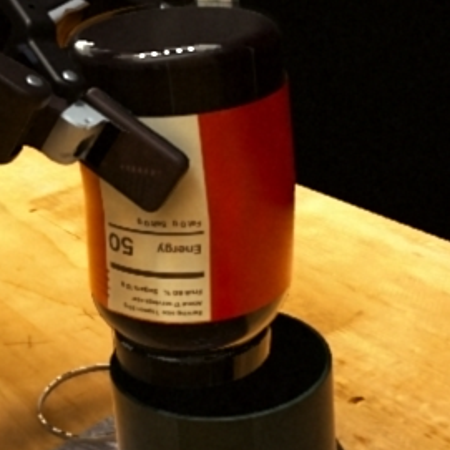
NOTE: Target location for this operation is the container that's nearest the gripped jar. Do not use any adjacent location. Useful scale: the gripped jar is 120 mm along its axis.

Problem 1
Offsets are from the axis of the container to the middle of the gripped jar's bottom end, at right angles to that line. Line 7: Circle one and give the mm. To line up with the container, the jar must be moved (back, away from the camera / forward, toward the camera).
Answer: Forward, toward the camera, 2.3 mm

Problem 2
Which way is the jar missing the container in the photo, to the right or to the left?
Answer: It's missing it to the left.
